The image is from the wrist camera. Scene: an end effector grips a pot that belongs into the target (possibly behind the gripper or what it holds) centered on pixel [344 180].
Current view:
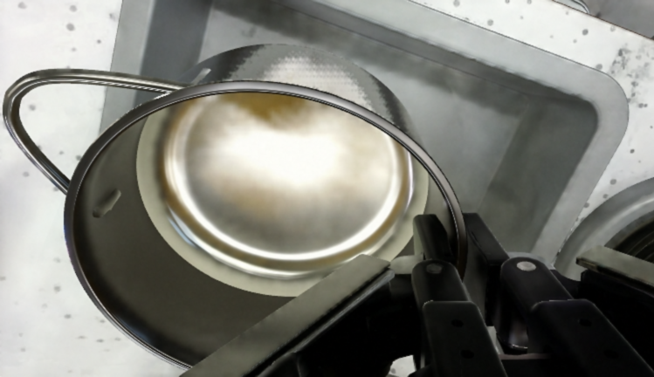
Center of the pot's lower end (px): (287, 173)
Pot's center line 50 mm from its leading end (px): (273, 248)
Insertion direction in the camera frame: [0.00, -0.35, 0.94]
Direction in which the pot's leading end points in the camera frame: [0.02, -0.55, 0.84]
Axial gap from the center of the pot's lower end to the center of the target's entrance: 39.7 mm
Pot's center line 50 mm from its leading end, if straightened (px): (273, 221)
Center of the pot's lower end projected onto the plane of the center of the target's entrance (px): (295, 149)
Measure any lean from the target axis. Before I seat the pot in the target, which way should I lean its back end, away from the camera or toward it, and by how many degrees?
Toward the camera, by 13 degrees.
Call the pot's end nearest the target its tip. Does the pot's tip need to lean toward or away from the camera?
It needs to lean away from the camera.
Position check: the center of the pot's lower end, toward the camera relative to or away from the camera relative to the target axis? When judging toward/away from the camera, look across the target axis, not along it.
Toward
